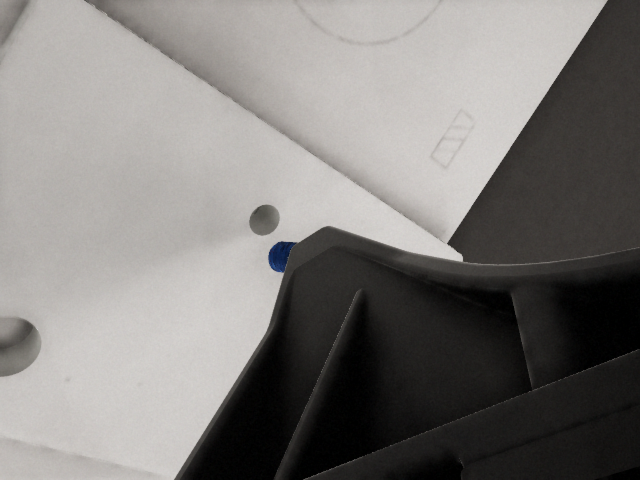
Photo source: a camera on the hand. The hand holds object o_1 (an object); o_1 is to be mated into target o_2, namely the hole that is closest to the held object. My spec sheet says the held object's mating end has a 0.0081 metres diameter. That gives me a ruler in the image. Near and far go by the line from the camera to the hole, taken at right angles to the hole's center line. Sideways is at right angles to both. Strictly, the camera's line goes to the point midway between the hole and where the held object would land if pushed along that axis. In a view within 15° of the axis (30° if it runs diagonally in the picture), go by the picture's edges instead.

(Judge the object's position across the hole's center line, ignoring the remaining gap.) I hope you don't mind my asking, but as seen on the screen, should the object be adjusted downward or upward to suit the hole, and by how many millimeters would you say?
Upward, 4.4 mm
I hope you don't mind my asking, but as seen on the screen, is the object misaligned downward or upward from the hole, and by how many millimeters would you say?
Downward, 4.4 mm
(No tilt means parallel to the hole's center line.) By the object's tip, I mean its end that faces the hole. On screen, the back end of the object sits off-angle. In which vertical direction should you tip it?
Down
